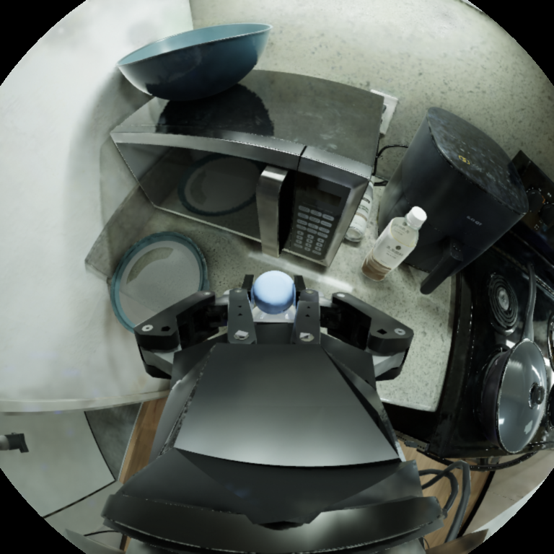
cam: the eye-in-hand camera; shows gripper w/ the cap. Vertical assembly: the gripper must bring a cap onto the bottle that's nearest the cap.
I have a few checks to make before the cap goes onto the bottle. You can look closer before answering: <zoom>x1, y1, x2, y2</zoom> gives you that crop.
<zoom>220, 260, 320, 360</zoom>
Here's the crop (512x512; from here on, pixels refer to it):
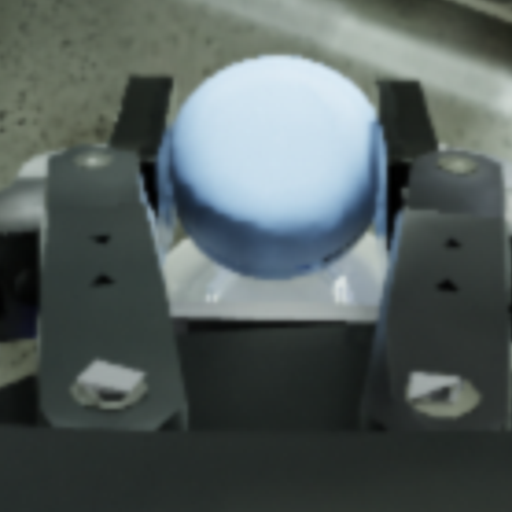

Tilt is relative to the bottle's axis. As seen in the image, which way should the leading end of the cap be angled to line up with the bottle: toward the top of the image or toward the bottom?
top
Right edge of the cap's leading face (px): (380, 186)
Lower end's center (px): (276, 185)

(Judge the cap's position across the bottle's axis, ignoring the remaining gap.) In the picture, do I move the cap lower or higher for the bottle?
Move it lower in the picture.

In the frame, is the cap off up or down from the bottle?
up
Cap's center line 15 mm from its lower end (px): (277, 140)

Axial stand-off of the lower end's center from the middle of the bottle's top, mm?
Hard to tell when looking along the axis: about 17 to 39 mm. A look from the side would settle it.
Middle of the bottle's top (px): (277, 307)
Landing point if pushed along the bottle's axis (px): (277, 241)
